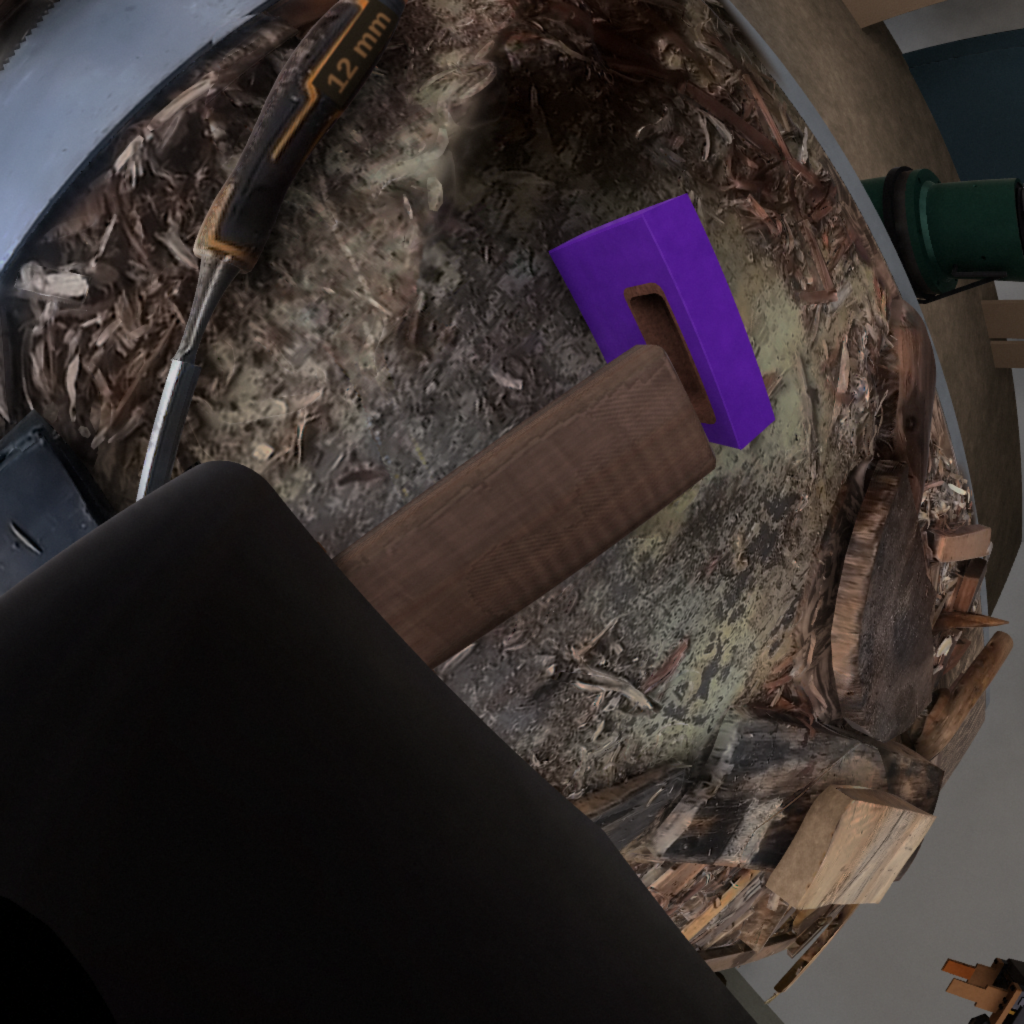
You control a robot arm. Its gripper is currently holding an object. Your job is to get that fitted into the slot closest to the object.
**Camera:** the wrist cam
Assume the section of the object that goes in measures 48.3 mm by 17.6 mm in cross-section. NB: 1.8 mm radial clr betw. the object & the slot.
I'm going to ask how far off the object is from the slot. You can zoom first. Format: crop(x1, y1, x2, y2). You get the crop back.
crop(220, 140, 850, 770)
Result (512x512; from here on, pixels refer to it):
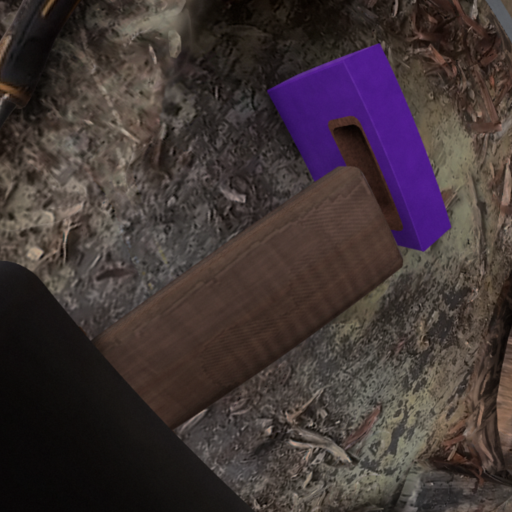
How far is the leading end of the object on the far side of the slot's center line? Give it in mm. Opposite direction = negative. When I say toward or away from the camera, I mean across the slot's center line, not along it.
-18
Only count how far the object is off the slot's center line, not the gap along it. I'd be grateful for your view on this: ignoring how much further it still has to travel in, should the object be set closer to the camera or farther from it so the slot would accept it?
farther
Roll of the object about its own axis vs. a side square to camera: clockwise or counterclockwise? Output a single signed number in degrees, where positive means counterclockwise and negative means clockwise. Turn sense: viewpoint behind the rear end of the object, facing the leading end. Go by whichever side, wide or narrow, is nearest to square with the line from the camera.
-24
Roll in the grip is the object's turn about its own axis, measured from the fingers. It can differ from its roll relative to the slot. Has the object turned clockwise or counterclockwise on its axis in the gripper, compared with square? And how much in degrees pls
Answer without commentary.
0 deg
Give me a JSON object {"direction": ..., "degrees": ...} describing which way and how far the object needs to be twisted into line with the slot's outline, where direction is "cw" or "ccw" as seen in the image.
{"direction": "cw", "degrees": 2}
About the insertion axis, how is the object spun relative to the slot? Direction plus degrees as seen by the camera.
CCW 2°
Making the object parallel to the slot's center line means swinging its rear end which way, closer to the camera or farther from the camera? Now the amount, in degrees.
7 deg closer
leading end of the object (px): x=375, y=214
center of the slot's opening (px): x=366, y=175
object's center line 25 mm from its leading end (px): x=328, y=248
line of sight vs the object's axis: 66 deg
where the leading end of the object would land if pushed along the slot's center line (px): x=406, y=191
